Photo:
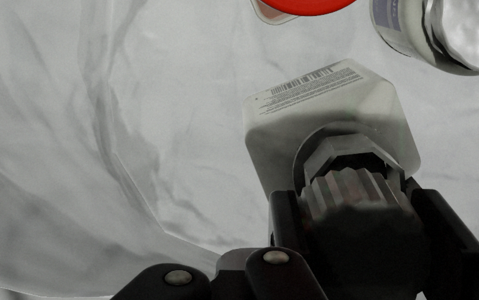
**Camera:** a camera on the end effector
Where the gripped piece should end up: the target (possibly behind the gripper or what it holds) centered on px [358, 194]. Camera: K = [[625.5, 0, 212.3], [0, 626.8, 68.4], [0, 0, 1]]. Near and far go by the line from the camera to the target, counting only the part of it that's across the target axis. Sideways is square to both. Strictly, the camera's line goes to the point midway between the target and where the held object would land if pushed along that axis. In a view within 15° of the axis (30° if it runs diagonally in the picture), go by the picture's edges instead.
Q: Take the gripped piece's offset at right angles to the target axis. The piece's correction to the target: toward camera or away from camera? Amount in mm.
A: Toward camera, 3.6 mm.
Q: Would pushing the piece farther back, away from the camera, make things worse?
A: Yes
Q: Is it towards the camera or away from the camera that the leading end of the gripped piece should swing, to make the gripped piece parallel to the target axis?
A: away
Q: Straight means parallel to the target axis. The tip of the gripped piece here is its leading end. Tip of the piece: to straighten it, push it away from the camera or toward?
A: Away
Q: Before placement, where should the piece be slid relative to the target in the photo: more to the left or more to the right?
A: It should be slid more to the right.
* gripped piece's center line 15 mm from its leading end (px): (361, 254)
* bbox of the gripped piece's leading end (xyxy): [286, 166, 413, 282]
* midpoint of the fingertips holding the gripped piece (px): (350, 222)
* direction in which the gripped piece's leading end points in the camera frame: [0.02, -0.21, 0.98]
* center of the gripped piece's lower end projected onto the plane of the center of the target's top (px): (345, 216)
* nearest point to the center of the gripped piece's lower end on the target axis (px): (364, 203)
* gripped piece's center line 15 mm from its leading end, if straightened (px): (361, 250)
